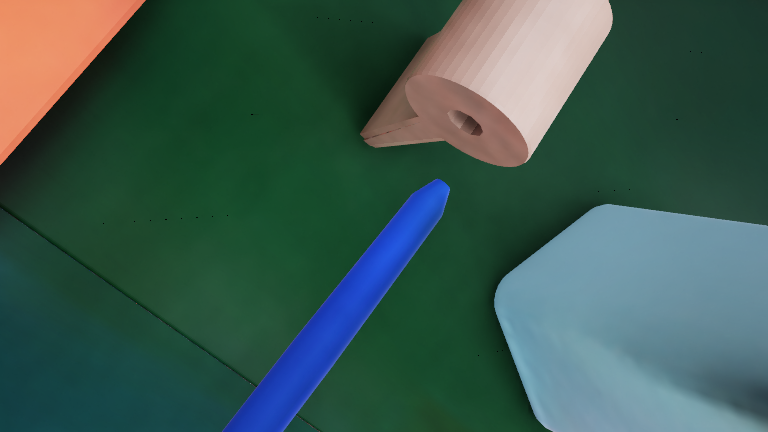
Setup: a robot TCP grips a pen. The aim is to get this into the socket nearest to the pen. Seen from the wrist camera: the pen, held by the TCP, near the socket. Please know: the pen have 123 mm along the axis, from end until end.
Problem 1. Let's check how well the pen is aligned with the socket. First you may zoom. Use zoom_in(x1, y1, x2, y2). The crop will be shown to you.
zoom_in(280, 80, 550, 350)
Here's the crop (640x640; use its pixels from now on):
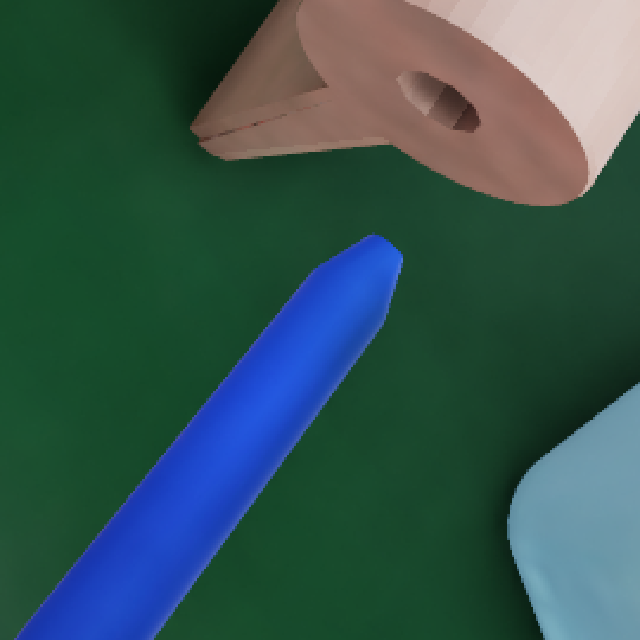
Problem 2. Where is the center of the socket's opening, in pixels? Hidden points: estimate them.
[439, 101]
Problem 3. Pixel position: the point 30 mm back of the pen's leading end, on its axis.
[139, 568]
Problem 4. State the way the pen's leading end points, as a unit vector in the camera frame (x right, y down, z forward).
[0.60, -0.76, 0.26]
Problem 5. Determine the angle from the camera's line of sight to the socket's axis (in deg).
67 degrees
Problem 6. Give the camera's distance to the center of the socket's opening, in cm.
14.2 cm
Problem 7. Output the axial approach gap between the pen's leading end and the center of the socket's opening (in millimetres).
13.5 mm
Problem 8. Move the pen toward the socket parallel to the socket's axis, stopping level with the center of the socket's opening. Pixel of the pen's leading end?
[478, 107]
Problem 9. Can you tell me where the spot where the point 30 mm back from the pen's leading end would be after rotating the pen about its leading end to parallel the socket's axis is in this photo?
[162, 586]
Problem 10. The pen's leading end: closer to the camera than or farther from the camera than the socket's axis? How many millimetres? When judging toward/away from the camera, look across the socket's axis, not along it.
Closer, 3.1 mm
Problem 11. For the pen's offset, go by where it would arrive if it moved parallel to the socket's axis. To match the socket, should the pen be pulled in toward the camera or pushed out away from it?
Pushed out
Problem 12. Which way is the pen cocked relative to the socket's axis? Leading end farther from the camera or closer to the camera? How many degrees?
Farther, 1 degree
